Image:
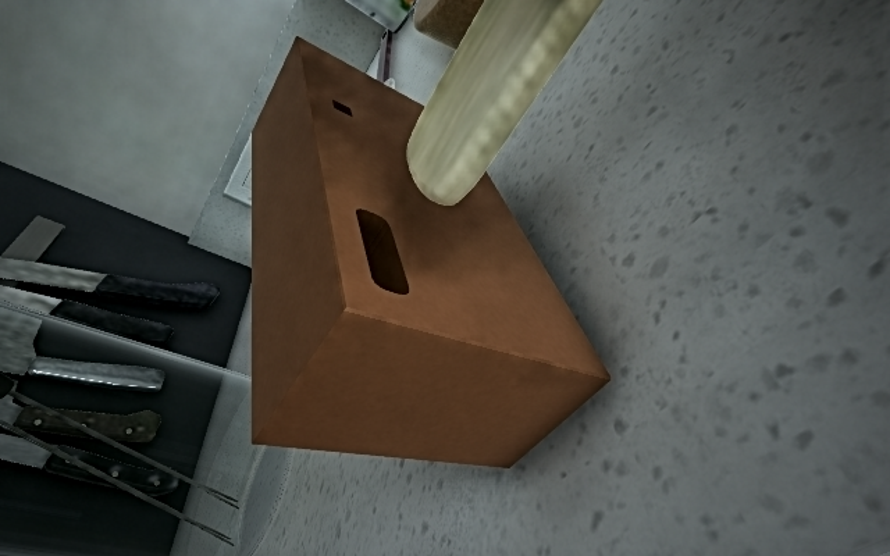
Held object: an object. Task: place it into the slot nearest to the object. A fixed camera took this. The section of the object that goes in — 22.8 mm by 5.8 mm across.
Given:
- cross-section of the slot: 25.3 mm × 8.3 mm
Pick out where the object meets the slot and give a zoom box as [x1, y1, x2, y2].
[210, 20, 580, 390]
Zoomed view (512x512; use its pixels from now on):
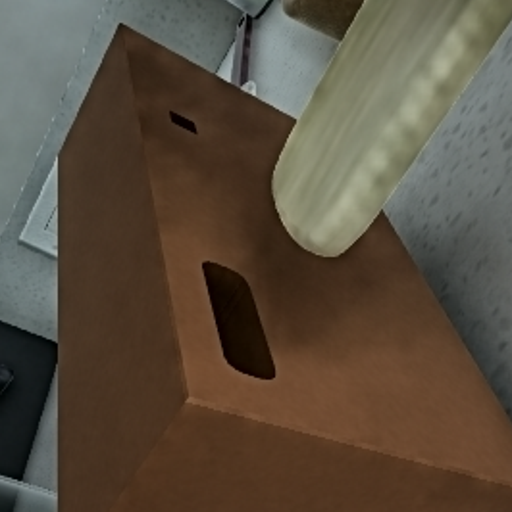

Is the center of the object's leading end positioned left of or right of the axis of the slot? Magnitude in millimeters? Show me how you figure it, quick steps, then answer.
Leading end at x=293, y=231, slot at x=237, y=316
Gap along the axis ≈ 16.0 mm
Pushed straight in, it lands at x=234, y=317
Its miss has a component of 2.2 px left
Scale that way ≈ 7.04 px/mm
Offset = 2.2 / 7.04 = 0.3 mm
So: 0.3 mm left

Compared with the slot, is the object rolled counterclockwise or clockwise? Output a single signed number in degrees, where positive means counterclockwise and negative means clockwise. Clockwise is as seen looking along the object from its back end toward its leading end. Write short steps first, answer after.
Across its leading end, its midline runs from x=277, y=224 to x=309, y=237
Matched to the slot, that would run from x=277, y=223 to x=310, y=238
So it's rolled about 2° counterclockwise
So: +2

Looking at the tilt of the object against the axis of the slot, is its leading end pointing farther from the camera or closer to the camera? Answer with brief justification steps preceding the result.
Leading end at x=293, y=231
20 mm back along its center line: x=379, y=98
If it were straight, that would be at x=382, y=101
The difference has a component of 1.1 px farther from the camera
At about 1.34 px/mm, that's 1.1 / 1.34 = 0.8 mm
Its back end leans asin(0.8 / 20) = 2° that way, so its leading end points closer to the camera
So: closer

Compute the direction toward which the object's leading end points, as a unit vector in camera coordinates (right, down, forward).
[-0.53, 0.73, 0.42]

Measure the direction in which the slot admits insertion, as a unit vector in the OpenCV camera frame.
[-0.55, 0.70, 0.46]

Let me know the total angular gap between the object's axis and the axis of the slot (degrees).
3
